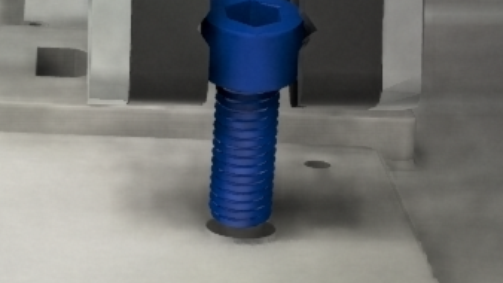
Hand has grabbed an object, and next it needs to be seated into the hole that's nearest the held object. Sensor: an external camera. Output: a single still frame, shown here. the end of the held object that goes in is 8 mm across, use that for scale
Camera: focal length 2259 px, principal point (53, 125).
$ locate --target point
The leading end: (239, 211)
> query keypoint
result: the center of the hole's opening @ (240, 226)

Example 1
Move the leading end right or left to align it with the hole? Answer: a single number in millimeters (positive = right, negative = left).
0
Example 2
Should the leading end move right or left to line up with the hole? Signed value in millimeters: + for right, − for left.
0
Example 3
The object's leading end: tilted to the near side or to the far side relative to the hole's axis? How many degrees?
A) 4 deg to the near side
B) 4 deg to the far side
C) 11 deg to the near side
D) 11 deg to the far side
D
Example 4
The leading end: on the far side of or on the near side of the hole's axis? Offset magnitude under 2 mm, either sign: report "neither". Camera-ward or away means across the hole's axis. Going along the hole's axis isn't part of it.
near side
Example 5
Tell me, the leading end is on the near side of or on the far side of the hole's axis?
near side
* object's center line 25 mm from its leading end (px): (251, 36)
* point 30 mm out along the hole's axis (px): (255, 3)
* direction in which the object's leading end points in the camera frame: [-0.02, 0.88, 0.47]
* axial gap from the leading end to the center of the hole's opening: 4 mm
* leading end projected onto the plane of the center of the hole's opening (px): (238, 238)
